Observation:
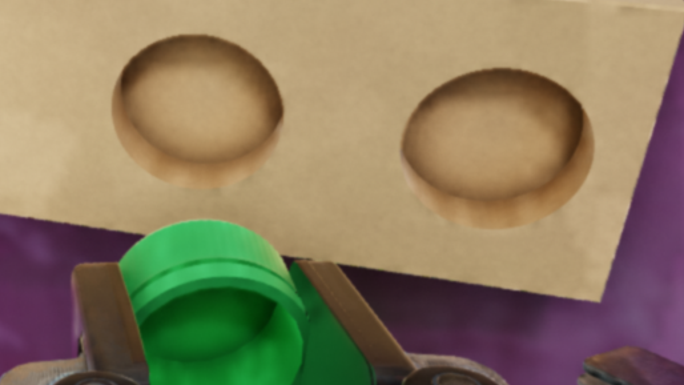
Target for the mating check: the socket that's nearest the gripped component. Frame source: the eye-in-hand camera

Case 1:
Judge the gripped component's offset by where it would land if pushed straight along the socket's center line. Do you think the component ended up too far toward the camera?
No

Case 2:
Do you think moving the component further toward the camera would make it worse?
No

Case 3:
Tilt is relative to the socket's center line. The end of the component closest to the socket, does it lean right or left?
It leans left.

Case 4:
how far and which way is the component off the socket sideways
6.6 mm right

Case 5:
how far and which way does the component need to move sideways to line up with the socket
6.6 mm left

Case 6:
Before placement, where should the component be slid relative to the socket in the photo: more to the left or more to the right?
It should be slid more to the left.
